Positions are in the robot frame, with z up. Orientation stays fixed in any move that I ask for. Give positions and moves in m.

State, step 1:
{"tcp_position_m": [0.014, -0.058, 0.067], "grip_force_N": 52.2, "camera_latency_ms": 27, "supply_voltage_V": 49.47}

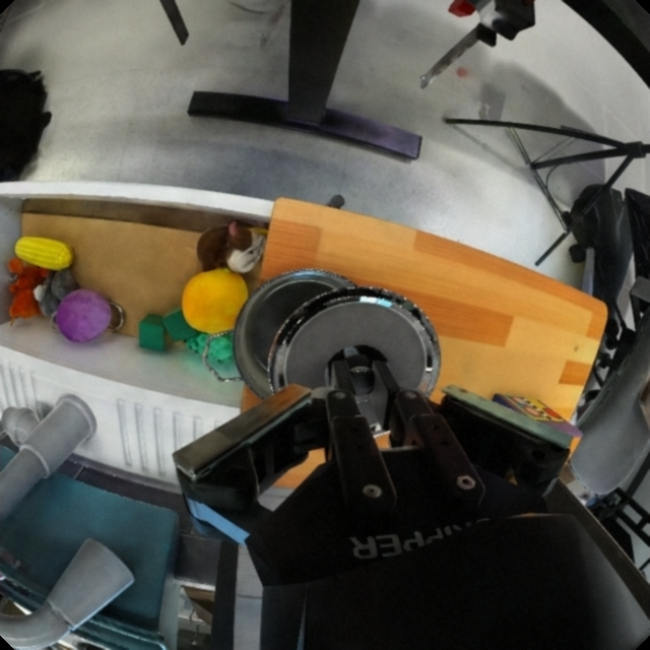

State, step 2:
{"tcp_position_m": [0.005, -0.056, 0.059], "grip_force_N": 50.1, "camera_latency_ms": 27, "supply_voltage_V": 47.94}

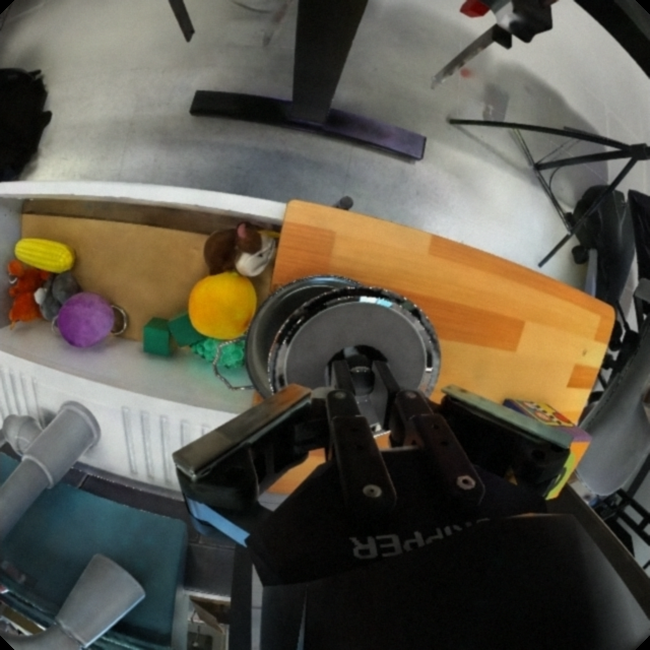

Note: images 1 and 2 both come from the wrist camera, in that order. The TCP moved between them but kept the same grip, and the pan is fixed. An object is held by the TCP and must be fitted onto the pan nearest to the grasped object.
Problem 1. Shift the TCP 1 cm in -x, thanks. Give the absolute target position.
[-0.005, -0.056, 0.059]
